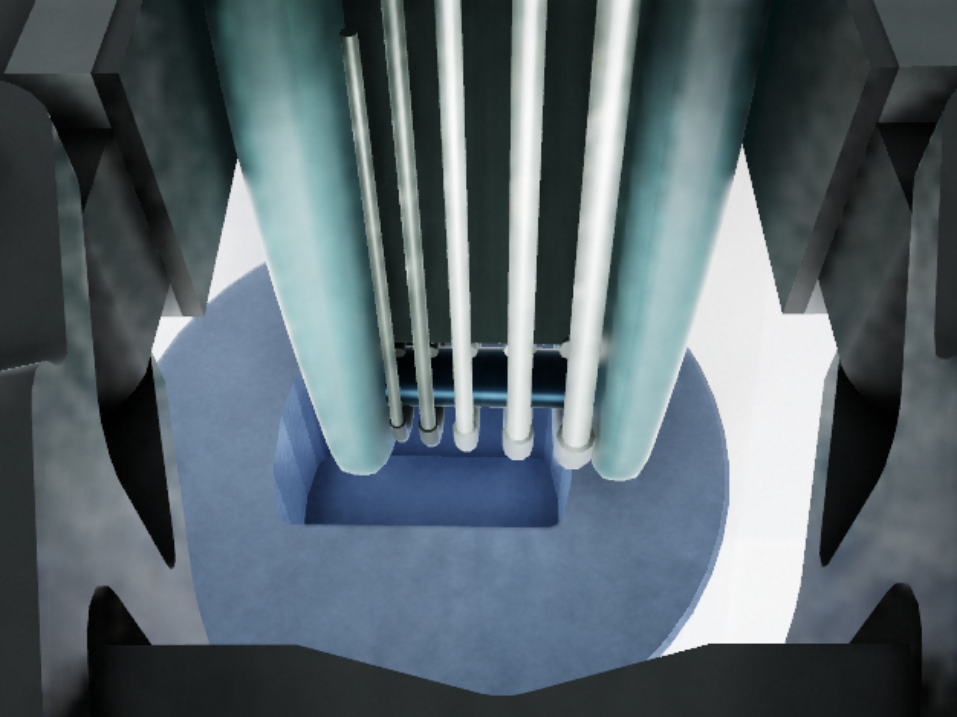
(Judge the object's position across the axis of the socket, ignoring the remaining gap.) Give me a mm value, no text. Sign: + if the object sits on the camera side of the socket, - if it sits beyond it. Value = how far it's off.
11

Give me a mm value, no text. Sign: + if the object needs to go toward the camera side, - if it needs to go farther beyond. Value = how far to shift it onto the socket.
-11

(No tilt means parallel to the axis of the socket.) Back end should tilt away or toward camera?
toward

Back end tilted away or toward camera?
away

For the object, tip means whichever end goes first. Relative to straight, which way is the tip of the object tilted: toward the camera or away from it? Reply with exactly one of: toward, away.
toward

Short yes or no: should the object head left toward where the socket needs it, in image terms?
Yes

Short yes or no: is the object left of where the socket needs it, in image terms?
No

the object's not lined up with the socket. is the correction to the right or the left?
to the left
